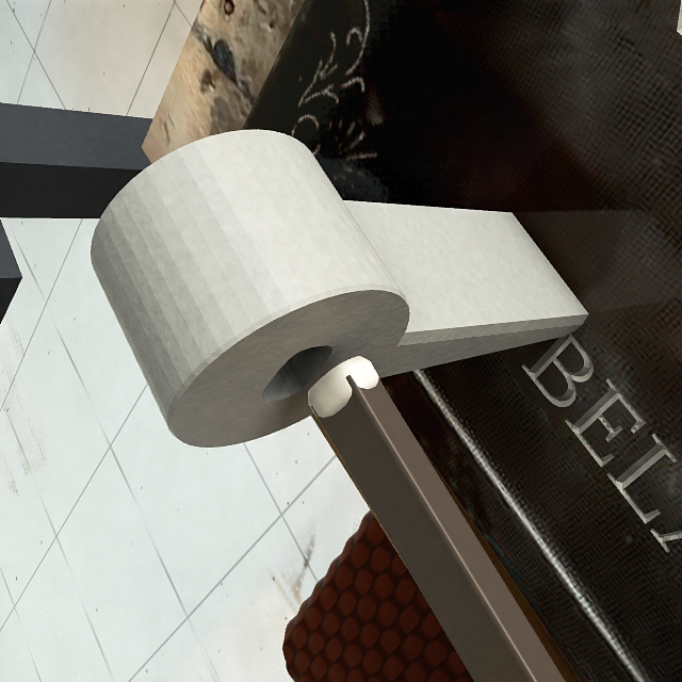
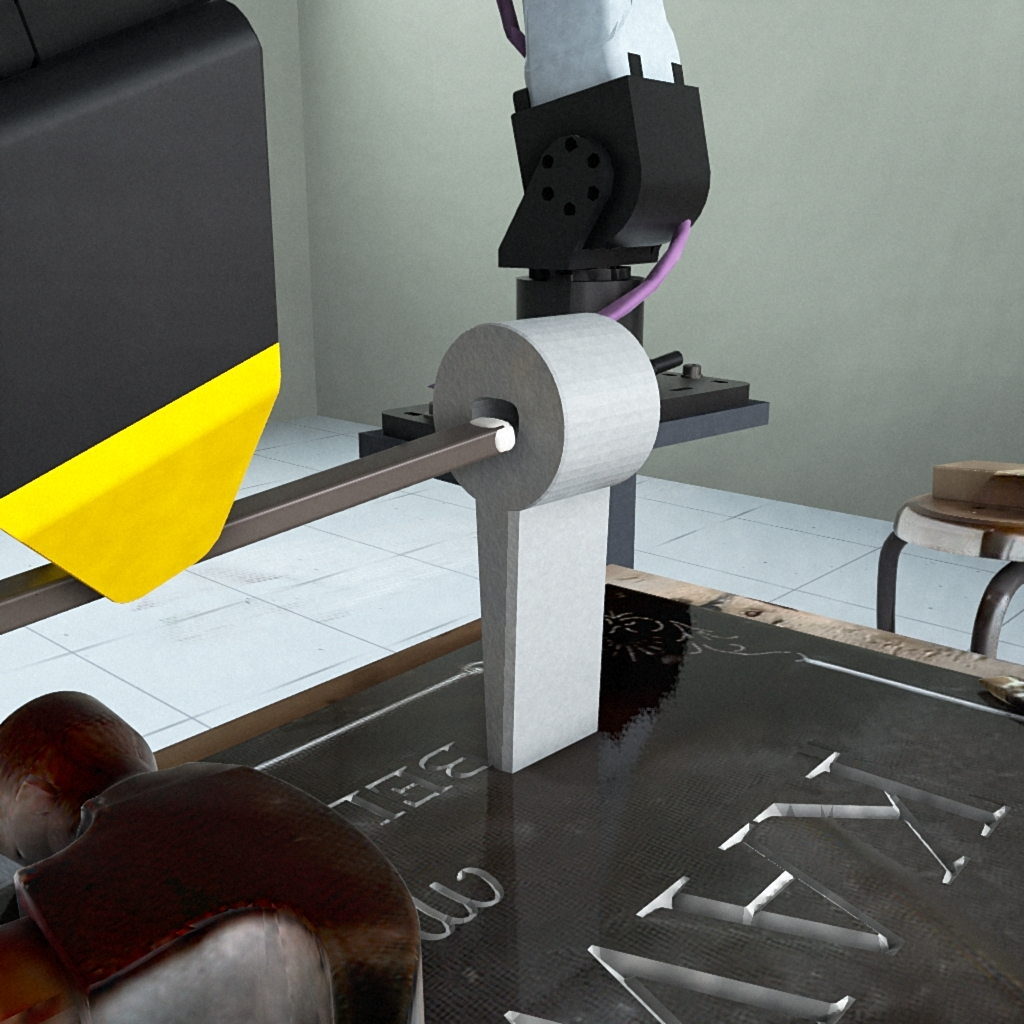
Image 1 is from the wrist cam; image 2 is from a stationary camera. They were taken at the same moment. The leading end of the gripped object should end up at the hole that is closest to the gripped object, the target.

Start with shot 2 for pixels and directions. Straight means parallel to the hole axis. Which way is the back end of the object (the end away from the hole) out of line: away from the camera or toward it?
Away from the camera
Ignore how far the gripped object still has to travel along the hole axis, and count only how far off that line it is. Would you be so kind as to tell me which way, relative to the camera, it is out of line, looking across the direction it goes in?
Toward the camera
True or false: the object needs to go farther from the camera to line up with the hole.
True
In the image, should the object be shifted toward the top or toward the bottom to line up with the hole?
Toward the top
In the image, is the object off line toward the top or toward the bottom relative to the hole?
Toward the bottom
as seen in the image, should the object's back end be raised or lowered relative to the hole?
it should be raised.
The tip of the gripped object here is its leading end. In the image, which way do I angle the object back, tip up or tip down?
Tip down
